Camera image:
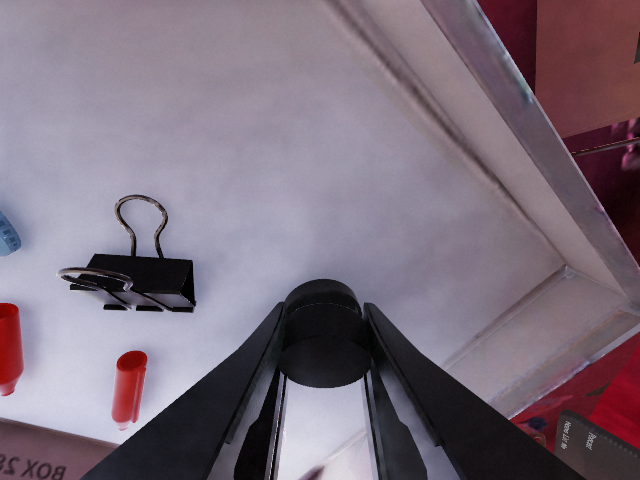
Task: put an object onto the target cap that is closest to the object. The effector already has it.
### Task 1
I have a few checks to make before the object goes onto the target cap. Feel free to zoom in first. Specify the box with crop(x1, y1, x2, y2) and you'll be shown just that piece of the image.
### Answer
crop(240, 230, 410, 400)
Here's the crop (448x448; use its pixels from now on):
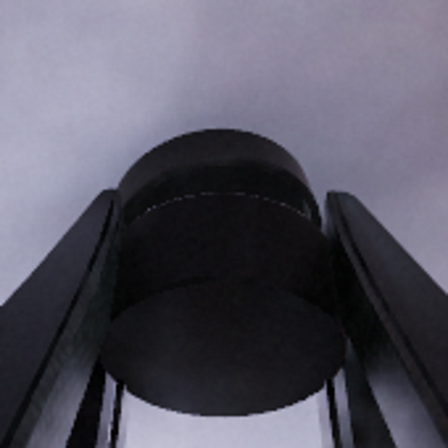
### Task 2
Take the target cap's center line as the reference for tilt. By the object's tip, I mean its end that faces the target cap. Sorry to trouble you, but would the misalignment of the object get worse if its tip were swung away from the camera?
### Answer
No
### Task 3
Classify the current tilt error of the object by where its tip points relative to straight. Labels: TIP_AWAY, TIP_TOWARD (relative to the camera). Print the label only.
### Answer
TIP_TOWARD
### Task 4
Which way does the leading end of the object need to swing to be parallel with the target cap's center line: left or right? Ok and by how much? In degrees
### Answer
left, 8.3°
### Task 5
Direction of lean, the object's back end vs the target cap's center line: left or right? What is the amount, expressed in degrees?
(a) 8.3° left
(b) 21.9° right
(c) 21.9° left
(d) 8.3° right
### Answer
a
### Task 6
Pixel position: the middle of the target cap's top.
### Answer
(218, 245)
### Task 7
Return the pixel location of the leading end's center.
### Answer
(222, 267)
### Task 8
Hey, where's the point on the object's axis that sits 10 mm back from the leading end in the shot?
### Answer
(222, 334)
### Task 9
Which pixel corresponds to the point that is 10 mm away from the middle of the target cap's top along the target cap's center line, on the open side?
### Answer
(228, 300)
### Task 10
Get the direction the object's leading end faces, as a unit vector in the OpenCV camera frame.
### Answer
[0.00, -0.56, 0.83]
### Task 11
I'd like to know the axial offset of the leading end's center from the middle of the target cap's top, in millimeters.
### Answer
4 mm
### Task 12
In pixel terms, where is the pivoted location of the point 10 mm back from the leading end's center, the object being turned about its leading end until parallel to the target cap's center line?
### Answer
(232, 325)
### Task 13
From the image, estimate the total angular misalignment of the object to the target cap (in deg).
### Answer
11.4°
